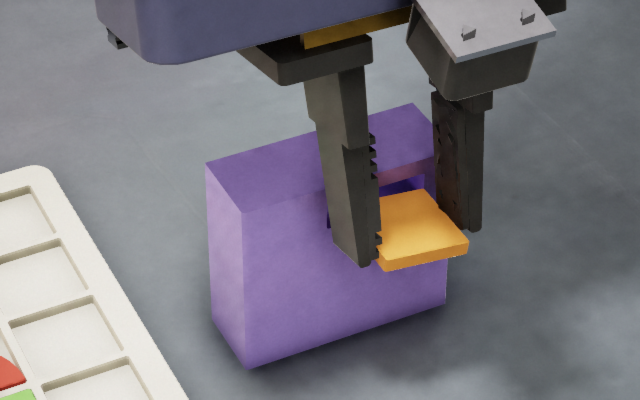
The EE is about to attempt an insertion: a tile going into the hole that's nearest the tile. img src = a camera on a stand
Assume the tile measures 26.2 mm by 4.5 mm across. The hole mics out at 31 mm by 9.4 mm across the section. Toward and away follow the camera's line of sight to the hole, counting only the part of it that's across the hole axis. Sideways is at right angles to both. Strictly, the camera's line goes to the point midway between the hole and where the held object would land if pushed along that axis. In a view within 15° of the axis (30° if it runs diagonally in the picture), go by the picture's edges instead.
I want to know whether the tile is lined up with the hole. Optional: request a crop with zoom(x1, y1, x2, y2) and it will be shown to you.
zoom(290, 120, 480, 310)
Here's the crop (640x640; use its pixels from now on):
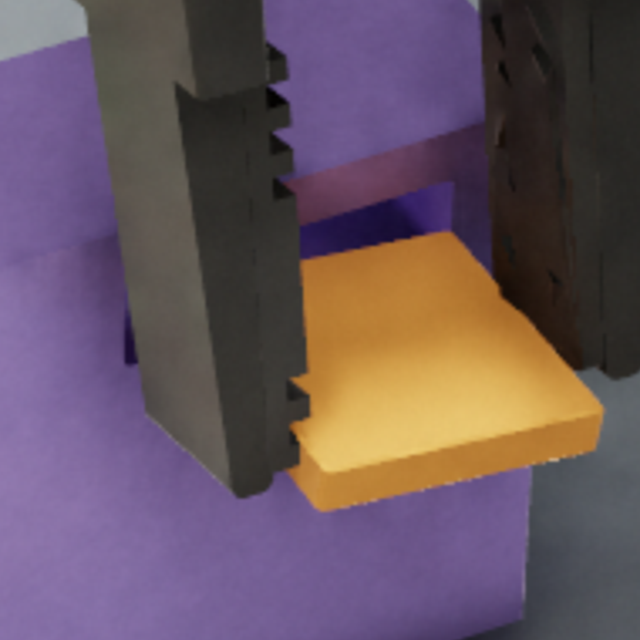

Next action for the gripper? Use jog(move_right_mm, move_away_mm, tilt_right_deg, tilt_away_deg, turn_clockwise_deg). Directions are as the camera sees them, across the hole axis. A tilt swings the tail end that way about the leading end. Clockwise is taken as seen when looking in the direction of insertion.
jog(-1.2, 1.3, 0, -1, -7)

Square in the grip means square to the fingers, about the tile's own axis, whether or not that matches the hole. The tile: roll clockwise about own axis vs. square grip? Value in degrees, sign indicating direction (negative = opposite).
6

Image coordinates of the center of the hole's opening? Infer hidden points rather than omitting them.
(289, 273)

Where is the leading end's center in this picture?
(311, 277)

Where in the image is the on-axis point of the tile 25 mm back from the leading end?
(457, 452)

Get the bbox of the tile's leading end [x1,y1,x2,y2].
[169, 227, 451, 327]

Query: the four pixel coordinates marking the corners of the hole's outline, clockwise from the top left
(124, 280), (453, 179), (449, 266), (123, 367)

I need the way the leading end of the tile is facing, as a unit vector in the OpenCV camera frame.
[-0.45, -0.57, 0.69]

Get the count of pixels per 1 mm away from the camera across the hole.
8.2

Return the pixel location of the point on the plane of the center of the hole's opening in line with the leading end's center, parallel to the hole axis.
(293, 255)

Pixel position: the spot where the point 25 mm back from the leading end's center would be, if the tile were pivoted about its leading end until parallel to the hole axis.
(456, 450)

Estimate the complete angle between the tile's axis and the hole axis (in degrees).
1 deg
